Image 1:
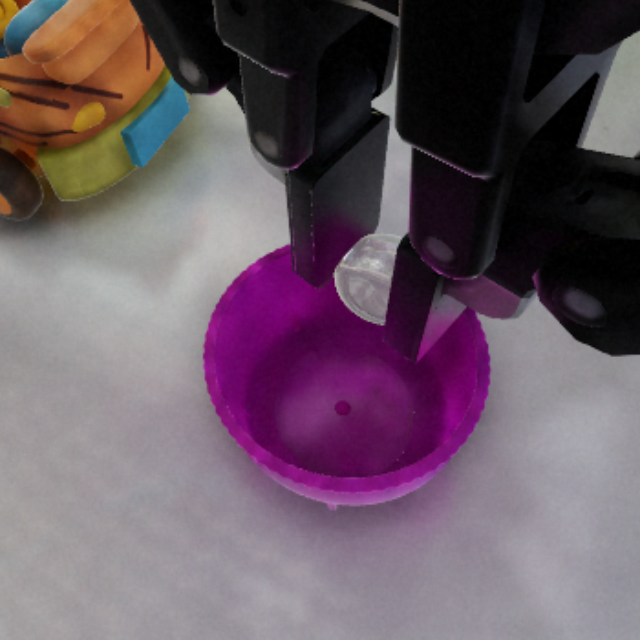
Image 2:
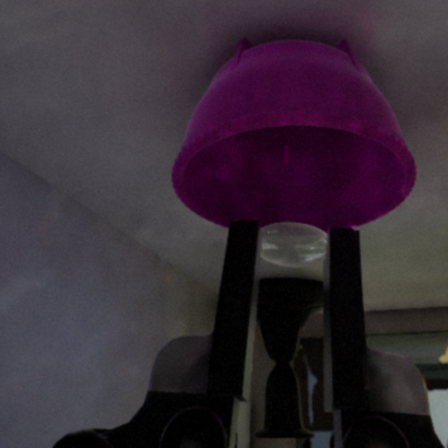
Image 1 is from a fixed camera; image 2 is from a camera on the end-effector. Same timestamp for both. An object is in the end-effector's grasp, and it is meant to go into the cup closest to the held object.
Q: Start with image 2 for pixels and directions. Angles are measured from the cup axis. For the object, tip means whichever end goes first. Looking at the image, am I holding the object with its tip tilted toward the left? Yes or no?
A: No

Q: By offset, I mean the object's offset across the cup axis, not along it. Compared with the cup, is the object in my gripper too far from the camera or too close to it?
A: It's too far from the camera.

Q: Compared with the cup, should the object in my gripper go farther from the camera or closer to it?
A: It should go closer to the camera.
